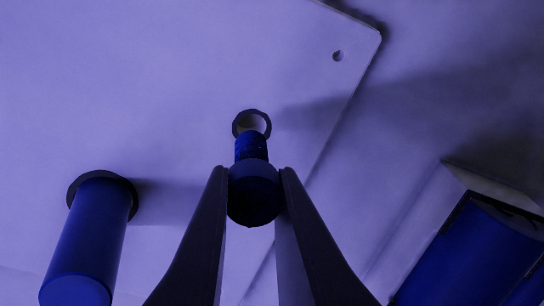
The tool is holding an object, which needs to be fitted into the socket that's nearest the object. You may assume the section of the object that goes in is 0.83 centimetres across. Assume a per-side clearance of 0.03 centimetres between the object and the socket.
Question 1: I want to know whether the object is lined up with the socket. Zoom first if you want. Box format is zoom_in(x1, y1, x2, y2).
zoom_in(160, 40, 340, 220)
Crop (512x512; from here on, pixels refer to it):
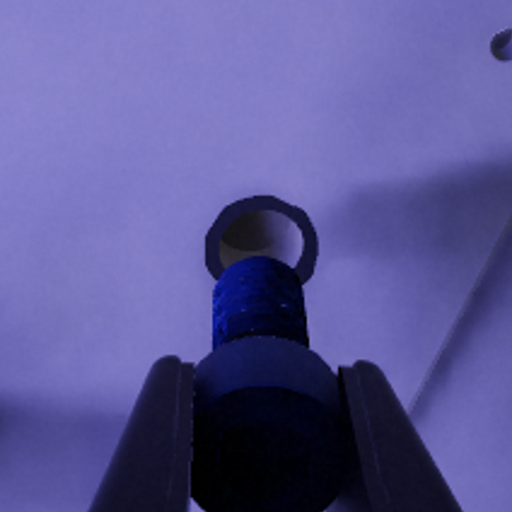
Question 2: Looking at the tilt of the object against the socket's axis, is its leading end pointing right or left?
right
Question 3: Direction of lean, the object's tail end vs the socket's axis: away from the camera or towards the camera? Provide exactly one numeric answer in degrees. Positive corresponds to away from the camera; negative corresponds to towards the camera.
-2
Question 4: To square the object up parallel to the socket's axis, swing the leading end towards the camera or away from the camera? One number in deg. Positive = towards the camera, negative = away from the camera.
2
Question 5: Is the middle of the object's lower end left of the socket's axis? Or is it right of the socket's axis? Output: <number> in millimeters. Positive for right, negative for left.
-1.4
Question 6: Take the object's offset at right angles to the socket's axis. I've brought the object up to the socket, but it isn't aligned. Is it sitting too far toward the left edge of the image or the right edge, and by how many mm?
The left edge, 1.4 mm
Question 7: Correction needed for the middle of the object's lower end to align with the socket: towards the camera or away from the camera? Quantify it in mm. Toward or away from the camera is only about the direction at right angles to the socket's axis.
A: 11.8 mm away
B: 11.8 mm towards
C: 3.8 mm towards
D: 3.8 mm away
D
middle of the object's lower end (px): (258, 294)
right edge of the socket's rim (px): (303, 238)
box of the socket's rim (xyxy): [218, 210, 304, 288]
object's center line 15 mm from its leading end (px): (259, 375)
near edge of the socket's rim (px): (251, 211)
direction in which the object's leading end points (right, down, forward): [-0.04, -0.45, 0.89]
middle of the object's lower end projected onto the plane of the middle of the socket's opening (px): (239, 220)
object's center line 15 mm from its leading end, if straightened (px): (279, 376)
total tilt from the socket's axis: 6 degrees
